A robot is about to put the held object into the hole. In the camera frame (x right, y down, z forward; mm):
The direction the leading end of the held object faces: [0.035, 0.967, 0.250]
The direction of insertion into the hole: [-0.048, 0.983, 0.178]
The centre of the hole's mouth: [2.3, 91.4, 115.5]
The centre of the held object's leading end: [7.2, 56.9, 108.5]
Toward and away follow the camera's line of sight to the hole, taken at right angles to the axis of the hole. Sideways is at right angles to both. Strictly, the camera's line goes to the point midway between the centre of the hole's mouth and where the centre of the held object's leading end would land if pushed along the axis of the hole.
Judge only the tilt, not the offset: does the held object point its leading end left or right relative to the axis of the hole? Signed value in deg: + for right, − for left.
+4
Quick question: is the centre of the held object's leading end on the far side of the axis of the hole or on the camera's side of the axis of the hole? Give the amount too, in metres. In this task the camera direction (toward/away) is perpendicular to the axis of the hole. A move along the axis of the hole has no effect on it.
0.000 m
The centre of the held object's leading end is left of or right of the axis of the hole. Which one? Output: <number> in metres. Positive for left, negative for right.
-0.003
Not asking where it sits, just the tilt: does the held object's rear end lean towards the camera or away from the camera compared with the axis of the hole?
Towards
